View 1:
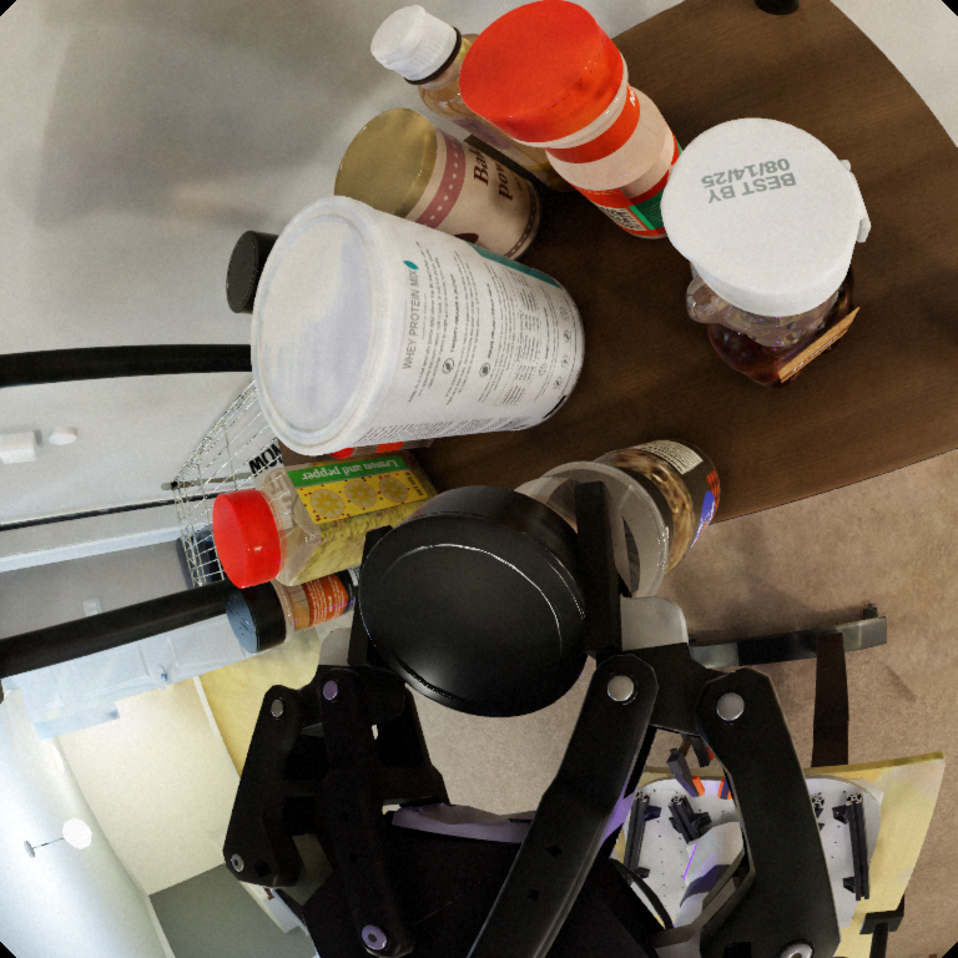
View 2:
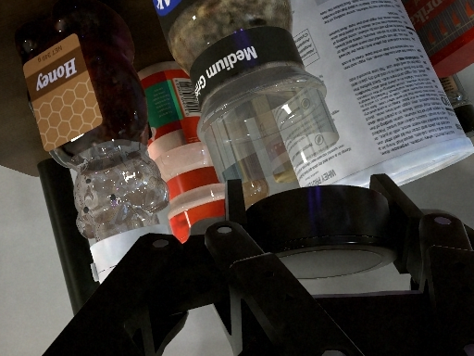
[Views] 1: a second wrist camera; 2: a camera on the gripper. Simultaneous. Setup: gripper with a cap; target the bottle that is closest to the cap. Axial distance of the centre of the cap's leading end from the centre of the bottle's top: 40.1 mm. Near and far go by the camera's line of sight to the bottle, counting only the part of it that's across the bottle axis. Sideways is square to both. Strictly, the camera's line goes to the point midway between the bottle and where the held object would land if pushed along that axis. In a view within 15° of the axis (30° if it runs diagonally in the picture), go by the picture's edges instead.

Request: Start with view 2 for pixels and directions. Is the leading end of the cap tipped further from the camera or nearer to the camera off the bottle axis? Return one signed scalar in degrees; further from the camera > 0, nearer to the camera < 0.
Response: 16

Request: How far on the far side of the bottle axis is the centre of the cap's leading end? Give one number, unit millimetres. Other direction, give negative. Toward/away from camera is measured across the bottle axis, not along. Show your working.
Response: View 2: leading end at (313, 213), bottle at (263, 119)
View 1: leading end at (491, 587), bottle at (584, 546)
Let g be the gap along the axis, d the offset away from view 2's camera, and s the offset to the right in view 2
s ≈ 5.3 mm
In view 2 it looks 38.7 mm out along the axis: 0.95 g + 0.32 d - 0.01 s = 38.7
In view 1 it looks -3.2 mm across the axis (down is positive): -0.98 d - 0.19 s = -3.2
Solving: g = 40.0 mm, d = 2.2 mm
So: 2.2

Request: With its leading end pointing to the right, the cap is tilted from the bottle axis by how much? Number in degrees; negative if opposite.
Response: 13

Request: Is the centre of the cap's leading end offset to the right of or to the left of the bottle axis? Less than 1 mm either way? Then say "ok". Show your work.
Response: Leading end at (313, 213), bottle at (263, 119)
Gap along the axis ≈ 40.1 mm
Pushed straight on, it lands at (276, 116)
Its miss has a component of 13.8 px to the right
Scale that way ≈ 2.61 px/mm
Offset = 13.8 / 2.61 = 5.3 mm
So: Right

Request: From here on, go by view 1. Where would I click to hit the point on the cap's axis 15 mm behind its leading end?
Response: (470, 621)

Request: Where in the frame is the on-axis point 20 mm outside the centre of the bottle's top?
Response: (552, 566)

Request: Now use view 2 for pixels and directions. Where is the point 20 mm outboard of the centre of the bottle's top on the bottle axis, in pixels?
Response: (281, 167)

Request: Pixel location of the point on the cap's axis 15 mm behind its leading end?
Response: (318, 253)

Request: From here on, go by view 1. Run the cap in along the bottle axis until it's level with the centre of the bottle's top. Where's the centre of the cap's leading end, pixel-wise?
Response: (567, 544)
